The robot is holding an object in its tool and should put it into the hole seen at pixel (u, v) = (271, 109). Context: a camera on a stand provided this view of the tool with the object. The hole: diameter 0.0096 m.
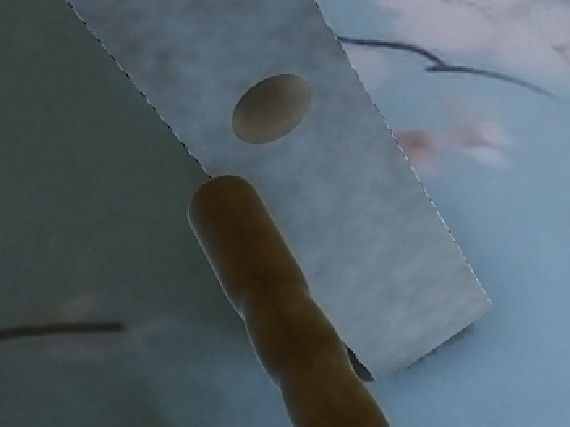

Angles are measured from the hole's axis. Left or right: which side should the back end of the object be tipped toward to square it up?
Right
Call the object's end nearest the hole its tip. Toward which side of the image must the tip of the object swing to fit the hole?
Left
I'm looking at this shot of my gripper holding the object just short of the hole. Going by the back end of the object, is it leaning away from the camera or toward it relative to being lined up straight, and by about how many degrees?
Toward the camera, 13°
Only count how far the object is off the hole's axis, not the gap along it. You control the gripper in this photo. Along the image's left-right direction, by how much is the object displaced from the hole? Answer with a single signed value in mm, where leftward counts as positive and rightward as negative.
+9.9 mm
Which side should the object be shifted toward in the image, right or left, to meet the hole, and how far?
Right, 9.9 mm
